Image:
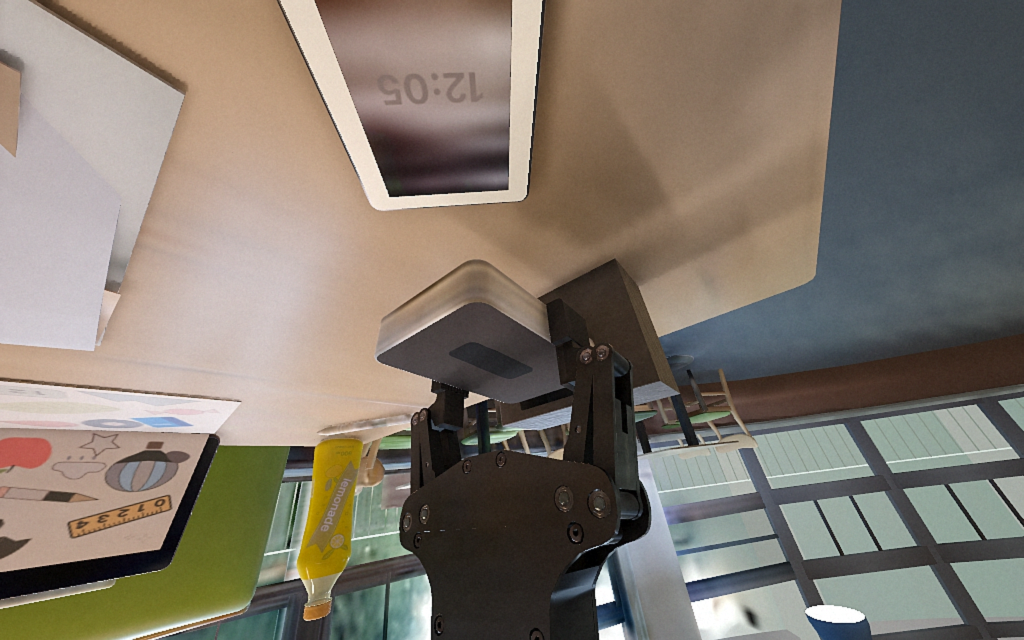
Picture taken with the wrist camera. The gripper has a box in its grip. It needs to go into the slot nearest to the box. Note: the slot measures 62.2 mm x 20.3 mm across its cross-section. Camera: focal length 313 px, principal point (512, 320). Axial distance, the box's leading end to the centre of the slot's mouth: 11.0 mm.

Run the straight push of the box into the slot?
Not yet. Tilt the box's back end 4 degrees down in the image and 3 degrees toward the camera, pivoting on its leading end. Then push it straight in.
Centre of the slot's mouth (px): (561, 380)
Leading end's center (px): (551, 376)
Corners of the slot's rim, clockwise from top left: (516, 378), (607, 345), (618, 381), (521, 411)
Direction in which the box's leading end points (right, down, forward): [0.62, 0.38, 0.68]
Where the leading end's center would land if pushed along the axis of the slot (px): (561, 379)
